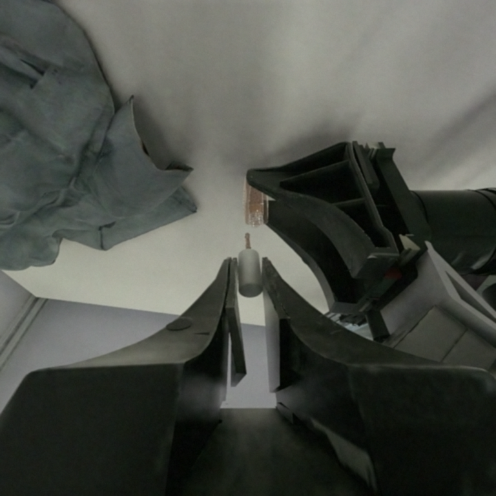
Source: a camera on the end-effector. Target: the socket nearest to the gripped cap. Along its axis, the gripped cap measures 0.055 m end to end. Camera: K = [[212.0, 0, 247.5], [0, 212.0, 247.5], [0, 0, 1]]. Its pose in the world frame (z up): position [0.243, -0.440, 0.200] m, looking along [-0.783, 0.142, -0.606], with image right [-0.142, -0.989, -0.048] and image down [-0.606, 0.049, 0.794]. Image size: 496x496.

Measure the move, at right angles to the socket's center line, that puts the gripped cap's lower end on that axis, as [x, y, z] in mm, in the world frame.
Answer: [3.5, -6.9, 0.0]

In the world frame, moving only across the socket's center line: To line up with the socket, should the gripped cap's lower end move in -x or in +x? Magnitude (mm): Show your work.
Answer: Move right ≈ 6.2 mm, along [-0.16, -0.99, 0.00]
Move away from the camera ≈ -4.6 mm, along [-0.99, 0.16, 0.00]
x: 6.2 × -0.16 + -4.6 × -0.99 = 3.6 mm
Final answer: +x, 3.6 mm

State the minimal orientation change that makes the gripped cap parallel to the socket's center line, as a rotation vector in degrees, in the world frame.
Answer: [-6, -9, 0]

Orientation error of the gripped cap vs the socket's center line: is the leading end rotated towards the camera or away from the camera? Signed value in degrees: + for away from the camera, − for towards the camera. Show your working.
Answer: Leading end at (247, 234)
50 mm back along its center line: (250, 285)
If it were straight, that would be at (243, 293)
The difference has a component of 6.4 px towards the camera
At about 0.72 px/mm, that's 6.4 / 0.72 = 8.9 mm
Its tail end leans asin(8.9 / 50) = 10° that way, so its leading end points away from the camera
Final answer: 10

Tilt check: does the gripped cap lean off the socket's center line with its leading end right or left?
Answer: left

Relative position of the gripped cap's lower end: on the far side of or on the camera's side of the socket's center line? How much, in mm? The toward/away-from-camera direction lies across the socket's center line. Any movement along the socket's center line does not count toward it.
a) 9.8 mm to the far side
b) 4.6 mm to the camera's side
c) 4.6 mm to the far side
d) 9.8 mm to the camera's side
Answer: c

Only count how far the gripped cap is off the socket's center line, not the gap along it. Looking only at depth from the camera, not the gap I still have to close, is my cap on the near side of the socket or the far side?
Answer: It's on the far side.

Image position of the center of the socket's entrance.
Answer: (255, 224)

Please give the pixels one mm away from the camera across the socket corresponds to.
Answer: 0.9

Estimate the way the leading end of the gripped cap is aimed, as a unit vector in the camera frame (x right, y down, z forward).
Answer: [-0.04, -0.68, 0.74]

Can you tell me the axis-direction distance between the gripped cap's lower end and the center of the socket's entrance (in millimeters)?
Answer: 6.4 mm

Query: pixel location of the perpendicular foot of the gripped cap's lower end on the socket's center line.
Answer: (255, 230)

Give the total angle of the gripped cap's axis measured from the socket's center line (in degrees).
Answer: 11 degrees
